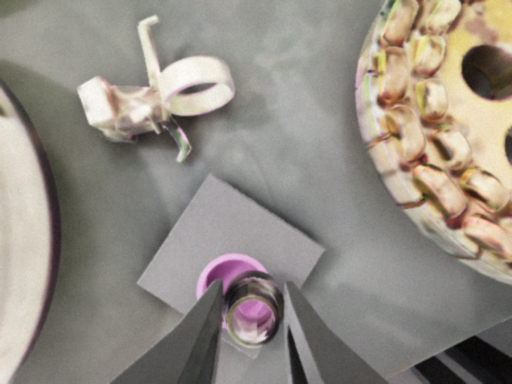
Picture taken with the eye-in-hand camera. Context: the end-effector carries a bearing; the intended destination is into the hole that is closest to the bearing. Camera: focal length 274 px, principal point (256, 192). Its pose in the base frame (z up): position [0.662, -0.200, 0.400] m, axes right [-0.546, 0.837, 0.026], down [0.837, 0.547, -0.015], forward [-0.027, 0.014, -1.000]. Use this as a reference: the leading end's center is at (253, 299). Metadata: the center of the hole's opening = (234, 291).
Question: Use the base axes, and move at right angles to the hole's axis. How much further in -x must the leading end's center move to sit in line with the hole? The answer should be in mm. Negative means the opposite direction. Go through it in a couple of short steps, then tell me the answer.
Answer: Move right ≈ -8.5 mm, along [-0.50, 0.87, 0.00]
Move away from the camera ≈ 2.2 mm, along [0.87, 0.50, 0.00]
x: -8.5 × -0.5 + 2.2 × 0.87 = 6.2 mm
Answer: -6.2
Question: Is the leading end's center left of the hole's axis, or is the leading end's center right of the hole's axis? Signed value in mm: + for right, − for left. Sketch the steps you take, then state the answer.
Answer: Leading end at (253, 299), hole at (234, 291)
Gap along the axis ≈ 14.8 mm
Pushed straight in, it lands at (252, 287)
Its miss has a component of 18.2 px right
Scale that way ≈ 2.14 px/mm
Offset = 18.2 / 2.14 = 8.5 mm
Answer: 8.5
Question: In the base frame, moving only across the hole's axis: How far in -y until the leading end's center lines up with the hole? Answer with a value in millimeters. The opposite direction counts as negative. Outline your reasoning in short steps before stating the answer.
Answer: Move right ≈ -8.5 mm, along [-0.50, 0.87, 0.00]
Move away from the camera ≈ 2.2 mm, along [0.87, 0.50, 0.00]
y: -8.5 × 0.87 + 2.2 × 0.5 = -6.3 mm
Answer: 6.3
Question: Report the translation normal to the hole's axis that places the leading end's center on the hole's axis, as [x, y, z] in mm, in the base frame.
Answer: [6.2, -6.2, 0.0]
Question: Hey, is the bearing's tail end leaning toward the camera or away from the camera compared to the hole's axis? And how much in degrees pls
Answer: away, 1°
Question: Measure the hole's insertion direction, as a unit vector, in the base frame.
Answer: [0.00, 0.00, -1.00]
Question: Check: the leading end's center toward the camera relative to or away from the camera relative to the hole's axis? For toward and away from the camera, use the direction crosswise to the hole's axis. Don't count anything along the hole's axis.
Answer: toward
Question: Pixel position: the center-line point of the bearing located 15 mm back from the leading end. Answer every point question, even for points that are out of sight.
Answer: (253, 316)
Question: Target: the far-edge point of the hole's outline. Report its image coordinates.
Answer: (232, 323)
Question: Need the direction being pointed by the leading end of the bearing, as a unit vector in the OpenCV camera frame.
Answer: [0.00, -0.01, 1.00]
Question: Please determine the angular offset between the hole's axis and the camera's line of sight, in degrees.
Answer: 19°
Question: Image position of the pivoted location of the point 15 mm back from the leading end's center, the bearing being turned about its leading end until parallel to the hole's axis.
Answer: (254, 315)
